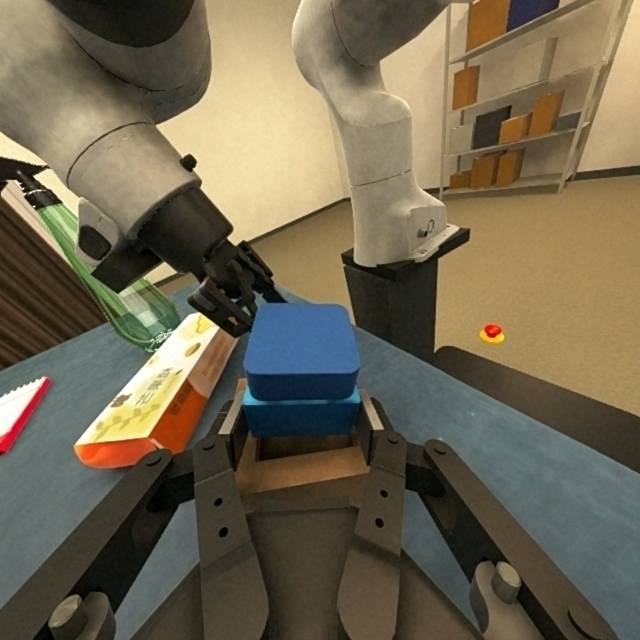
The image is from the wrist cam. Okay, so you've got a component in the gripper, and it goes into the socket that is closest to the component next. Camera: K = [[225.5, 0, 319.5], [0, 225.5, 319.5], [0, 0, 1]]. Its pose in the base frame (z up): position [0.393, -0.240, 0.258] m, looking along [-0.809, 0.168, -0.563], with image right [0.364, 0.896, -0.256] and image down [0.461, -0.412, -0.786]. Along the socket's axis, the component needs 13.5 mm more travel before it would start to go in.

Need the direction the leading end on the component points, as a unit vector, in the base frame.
[-0.16, -0.26, -0.95]
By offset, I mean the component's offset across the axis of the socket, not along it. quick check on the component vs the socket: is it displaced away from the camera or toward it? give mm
away from the camera, 6.7 mm
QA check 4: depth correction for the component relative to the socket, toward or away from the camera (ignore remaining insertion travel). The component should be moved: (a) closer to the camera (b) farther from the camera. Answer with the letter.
a
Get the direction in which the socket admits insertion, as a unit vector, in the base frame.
[0.13, -0.33, -0.93]
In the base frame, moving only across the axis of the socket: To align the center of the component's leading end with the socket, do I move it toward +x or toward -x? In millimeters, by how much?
+x, 6.7 mm
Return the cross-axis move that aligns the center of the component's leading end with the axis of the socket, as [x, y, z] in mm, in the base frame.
[6.7, -0.5, 1.1]
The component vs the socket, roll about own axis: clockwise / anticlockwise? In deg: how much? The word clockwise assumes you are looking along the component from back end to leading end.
Clockwise, 6°
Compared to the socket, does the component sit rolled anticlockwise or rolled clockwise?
Clockwise
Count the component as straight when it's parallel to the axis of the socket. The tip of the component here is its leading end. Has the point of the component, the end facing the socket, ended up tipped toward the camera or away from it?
Away from it
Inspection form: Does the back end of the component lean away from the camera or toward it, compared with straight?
The back end leans 17° toward the camera.
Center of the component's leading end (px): [302, 392]
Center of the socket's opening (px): [304, 412]
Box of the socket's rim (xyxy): [254, 381, 363, 462]
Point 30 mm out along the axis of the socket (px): [304, 378]
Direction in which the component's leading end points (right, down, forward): [-0.05, 0.78, 0.62]
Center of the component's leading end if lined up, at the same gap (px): [304, 398]
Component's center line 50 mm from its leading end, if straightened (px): [301, 330]
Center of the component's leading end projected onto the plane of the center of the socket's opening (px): [303, 406]
